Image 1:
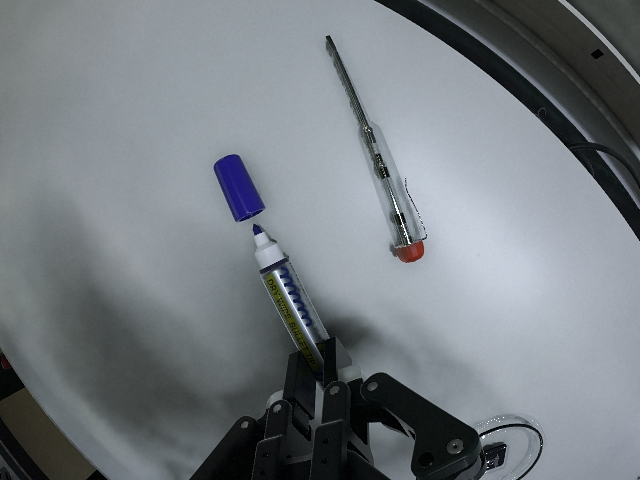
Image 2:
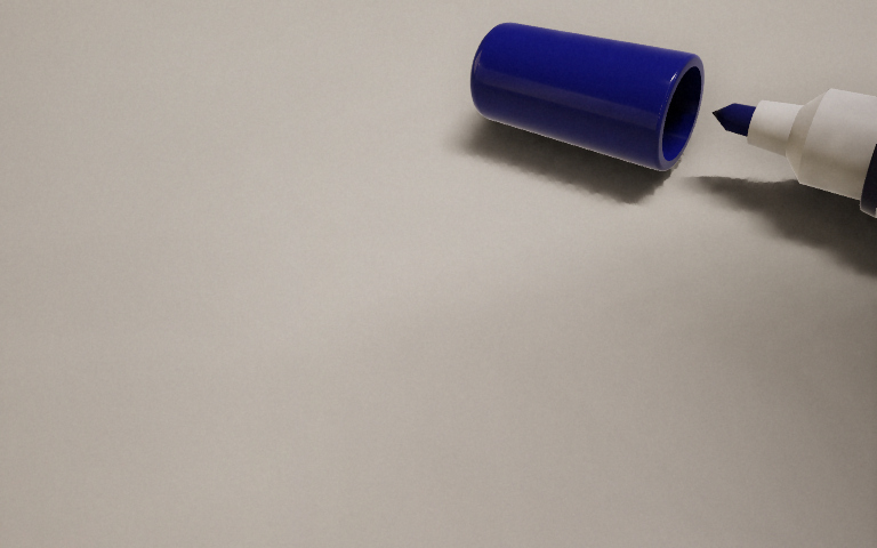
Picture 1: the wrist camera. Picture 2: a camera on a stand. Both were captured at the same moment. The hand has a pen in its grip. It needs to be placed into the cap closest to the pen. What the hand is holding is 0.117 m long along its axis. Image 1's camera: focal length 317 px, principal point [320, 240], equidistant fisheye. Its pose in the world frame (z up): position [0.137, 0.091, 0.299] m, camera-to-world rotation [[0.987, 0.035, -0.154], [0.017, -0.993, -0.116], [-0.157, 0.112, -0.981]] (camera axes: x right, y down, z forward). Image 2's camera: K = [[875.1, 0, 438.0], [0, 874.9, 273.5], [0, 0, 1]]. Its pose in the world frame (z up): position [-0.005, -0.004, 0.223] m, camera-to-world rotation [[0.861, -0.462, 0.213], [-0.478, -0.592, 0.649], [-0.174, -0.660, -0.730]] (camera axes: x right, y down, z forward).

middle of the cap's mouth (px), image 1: [251, 215]
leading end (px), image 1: [253, 223]
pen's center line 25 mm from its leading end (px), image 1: [272, 263]
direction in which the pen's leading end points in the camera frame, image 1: [-0.43, -0.90, -0.03]
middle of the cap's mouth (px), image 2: [682, 114]
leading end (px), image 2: [711, 112]
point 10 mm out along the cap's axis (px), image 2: [743, 128]
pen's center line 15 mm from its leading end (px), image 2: [809, 135]
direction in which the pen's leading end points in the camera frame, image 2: [-0.82, -0.31, 0.48]
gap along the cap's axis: 5 mm
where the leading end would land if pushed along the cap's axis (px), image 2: [682, 105]
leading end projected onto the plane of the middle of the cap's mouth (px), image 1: [250, 215]
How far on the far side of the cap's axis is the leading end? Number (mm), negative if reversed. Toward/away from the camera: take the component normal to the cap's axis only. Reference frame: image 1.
-2
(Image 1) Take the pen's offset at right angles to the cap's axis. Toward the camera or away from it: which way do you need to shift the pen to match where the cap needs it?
Away
